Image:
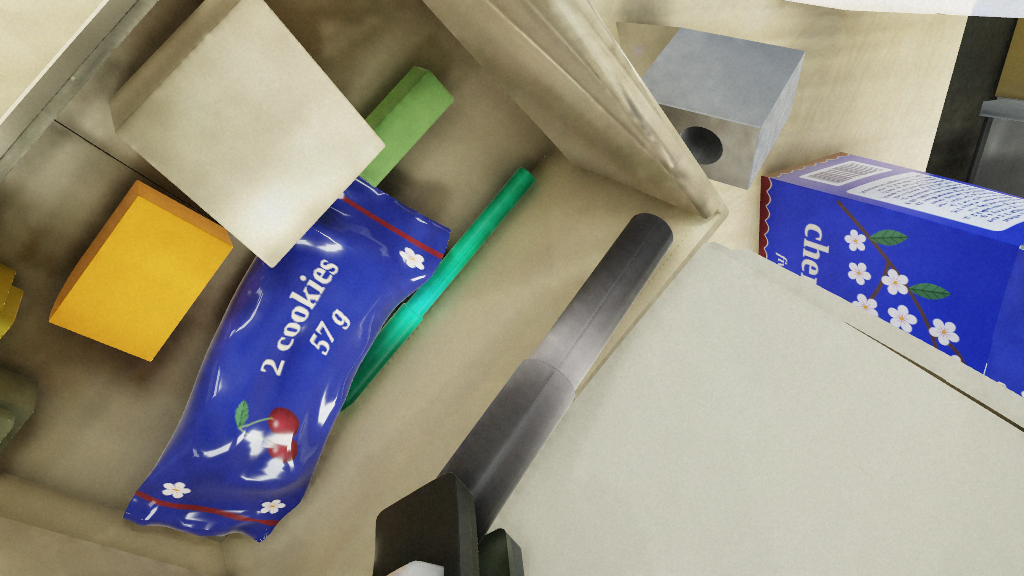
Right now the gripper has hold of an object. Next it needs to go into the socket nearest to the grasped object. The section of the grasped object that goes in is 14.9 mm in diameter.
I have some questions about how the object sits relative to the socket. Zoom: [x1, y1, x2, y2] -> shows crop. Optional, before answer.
[520, 90, 850, 420]
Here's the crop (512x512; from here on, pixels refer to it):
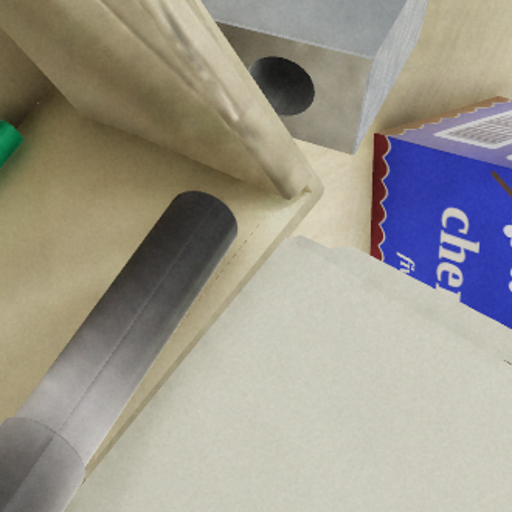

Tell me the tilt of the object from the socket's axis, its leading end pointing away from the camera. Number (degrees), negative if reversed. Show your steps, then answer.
If it were straight, the object would be seen about 51° from end-on
It's seen about 48° from end-on
Its back end leans 51 - 48 = 3° closer to the camera, so its leading end points farther from the camera
Answer: 3

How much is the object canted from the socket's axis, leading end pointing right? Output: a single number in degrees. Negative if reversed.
2

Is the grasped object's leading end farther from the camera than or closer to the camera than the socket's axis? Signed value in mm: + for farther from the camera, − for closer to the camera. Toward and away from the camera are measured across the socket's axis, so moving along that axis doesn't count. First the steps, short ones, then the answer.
Leading end at (204, 218), socket at (279, 86)
Gap along the axis ≈ 46.8 mm
Pushed straight in, it lands at (292, 80)
Its miss has a component of 11.8 px closer to the camera
Scale that way ≈ 3.42 px/mm
Offset = 11.8 / 3.42 = 3.5 mm
Answer: -3.5

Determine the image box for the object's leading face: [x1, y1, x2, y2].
[171, 188, 239, 246]

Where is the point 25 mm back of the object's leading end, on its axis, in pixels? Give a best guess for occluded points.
(148, 299)

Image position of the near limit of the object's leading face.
(219, 196)

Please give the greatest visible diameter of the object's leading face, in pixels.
74

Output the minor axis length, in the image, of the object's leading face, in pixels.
50

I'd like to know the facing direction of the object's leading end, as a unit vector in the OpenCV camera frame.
[0.54, -0.67, 0.51]

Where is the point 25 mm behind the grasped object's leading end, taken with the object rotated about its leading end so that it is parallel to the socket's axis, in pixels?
(149, 304)
